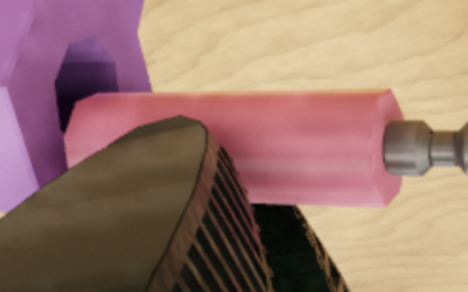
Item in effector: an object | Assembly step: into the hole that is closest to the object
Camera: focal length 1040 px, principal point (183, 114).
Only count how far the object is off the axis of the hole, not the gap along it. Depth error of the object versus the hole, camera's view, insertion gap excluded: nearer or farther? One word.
nearer
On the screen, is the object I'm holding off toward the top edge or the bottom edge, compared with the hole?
bottom
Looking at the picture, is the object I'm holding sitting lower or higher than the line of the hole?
lower
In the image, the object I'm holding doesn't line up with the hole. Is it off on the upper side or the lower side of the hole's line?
lower
